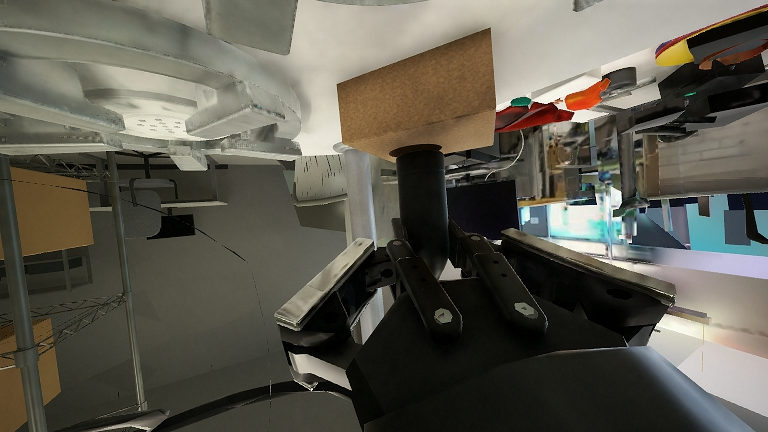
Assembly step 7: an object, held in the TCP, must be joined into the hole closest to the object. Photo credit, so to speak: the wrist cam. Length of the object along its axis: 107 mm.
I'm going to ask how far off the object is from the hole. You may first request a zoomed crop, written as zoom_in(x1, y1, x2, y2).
zoom_in(320, 110, 520, 310)
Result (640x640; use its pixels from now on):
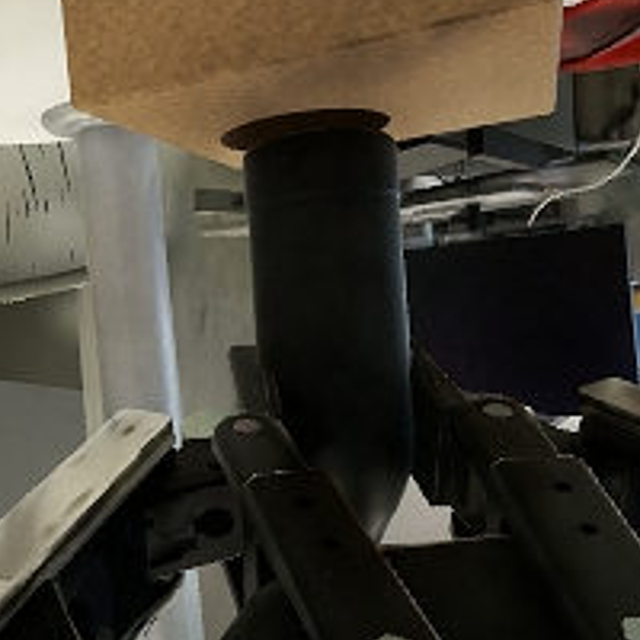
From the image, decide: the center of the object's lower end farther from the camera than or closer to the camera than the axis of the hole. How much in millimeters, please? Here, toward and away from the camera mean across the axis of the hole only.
Hard to tell from this view: somewhere between 2 mm closer and 11 mm farther. I'd look again from closer, or from another side.
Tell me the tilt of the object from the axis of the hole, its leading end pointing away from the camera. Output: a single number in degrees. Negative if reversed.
+1.2
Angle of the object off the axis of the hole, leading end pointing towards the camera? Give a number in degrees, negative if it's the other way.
-1.2
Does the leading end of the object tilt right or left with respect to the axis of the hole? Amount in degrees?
Right, 1.1°
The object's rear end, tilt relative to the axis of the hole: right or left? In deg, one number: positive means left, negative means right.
+1.1
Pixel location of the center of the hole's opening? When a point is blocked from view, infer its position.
(303, 132)
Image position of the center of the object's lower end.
(317, 145)
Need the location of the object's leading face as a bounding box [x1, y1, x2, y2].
[242, 124, 395, 162]
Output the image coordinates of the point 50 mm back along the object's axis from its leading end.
(334, 384)
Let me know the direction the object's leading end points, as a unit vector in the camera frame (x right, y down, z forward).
[-0.07, -1.00, -0.02]
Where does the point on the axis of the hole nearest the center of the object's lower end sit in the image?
(304, 143)
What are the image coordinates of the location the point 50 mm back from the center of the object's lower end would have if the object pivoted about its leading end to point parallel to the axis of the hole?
(338, 383)
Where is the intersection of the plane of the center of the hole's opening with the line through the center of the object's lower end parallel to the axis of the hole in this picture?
(316, 134)
